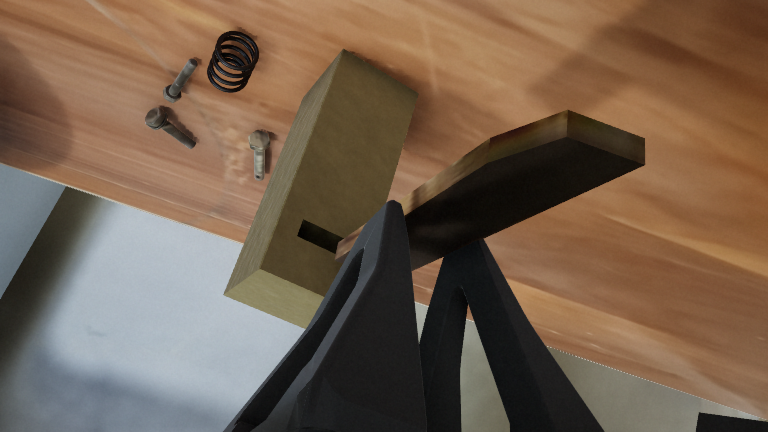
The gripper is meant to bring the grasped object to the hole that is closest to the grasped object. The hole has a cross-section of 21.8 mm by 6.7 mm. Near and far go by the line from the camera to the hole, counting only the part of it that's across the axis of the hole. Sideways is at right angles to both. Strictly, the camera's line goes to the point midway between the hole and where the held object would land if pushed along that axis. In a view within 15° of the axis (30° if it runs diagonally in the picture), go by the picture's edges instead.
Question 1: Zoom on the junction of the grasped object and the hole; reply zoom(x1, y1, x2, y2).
zoom(240, 112, 560, 432)
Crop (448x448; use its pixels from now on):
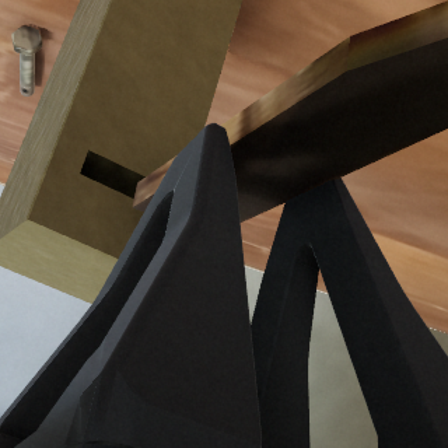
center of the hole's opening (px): (123, 180)
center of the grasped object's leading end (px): (174, 210)
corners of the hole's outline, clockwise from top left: (88, 149), (165, 186), (158, 210), (79, 173)
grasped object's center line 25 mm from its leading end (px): (229, 179)
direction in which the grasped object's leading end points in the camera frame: [-0.47, 0.31, 0.83]
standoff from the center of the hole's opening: 18 mm
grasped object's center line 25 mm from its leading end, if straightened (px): (230, 181)
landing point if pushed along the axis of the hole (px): (141, 227)
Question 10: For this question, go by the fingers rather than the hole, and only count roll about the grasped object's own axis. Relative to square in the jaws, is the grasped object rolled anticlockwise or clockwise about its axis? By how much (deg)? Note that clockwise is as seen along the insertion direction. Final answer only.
anticlockwise, 6°
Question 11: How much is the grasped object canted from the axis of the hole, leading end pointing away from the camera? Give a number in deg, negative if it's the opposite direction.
0
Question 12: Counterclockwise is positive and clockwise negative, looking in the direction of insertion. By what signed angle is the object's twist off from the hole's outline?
+6°
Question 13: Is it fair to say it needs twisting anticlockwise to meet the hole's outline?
No
